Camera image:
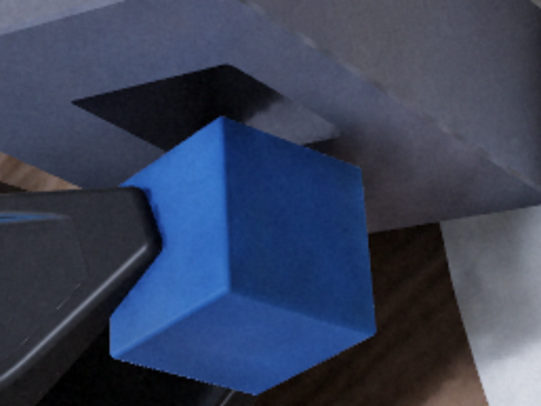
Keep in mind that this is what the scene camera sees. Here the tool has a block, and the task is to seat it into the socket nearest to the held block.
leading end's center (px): (235, 178)
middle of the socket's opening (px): (210, 118)
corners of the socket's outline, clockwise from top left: (68, 101), (228, 63), (350, 134), (195, 165)
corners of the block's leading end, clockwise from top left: (109, 189), (220, 112), (363, 166), (249, 235)
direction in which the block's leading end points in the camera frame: [-0.06, -0.83, 0.56]
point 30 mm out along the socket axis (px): (192, 330)
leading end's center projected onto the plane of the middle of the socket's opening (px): (238, 141)
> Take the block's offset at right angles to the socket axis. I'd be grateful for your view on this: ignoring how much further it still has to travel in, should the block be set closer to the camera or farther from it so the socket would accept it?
closer
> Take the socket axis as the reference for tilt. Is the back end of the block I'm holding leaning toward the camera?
Yes.
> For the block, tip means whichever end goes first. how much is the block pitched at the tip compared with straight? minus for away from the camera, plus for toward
-9.4°
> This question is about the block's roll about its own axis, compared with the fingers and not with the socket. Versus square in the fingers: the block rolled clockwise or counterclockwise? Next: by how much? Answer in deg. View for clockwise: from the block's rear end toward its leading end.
counterclockwise, 0.1 degrees
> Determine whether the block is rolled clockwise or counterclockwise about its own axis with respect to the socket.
counterclockwise
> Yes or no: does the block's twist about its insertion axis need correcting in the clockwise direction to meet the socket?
Yes
